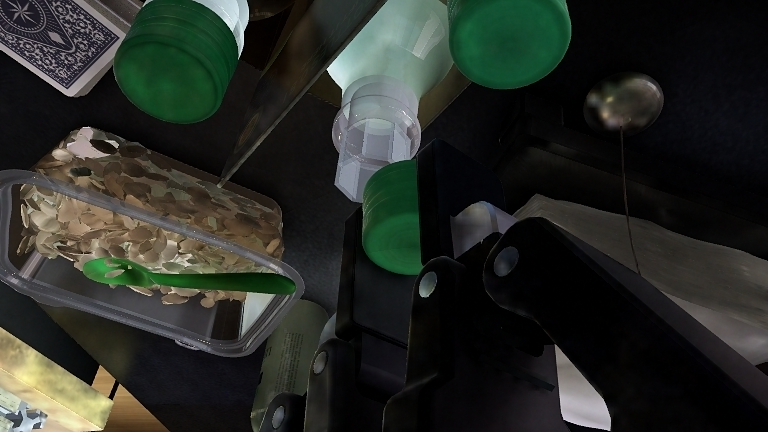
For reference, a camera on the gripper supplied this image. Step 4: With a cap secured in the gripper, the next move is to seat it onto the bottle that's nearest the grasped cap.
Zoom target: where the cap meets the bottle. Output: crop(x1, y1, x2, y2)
crop(260, 110, 550, 400)
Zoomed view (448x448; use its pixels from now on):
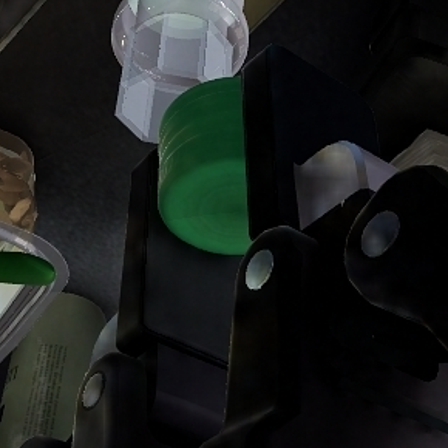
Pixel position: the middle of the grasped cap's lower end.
[236, 126]
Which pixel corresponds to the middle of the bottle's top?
[171, 108]
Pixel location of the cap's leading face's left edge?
[160, 123]
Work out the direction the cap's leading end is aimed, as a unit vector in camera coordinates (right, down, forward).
[0.01, -0.73, 0.68]
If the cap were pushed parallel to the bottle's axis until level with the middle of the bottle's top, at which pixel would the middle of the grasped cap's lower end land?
[237, 102]
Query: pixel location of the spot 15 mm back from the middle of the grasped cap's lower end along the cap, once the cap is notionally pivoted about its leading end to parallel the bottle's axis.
[232, 197]
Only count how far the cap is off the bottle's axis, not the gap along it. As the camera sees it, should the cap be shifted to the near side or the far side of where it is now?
the far side
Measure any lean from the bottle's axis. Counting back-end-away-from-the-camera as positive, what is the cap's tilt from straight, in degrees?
-2 degrees
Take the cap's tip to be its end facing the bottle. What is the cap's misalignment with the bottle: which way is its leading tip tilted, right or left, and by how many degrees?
Left, 3 degrees
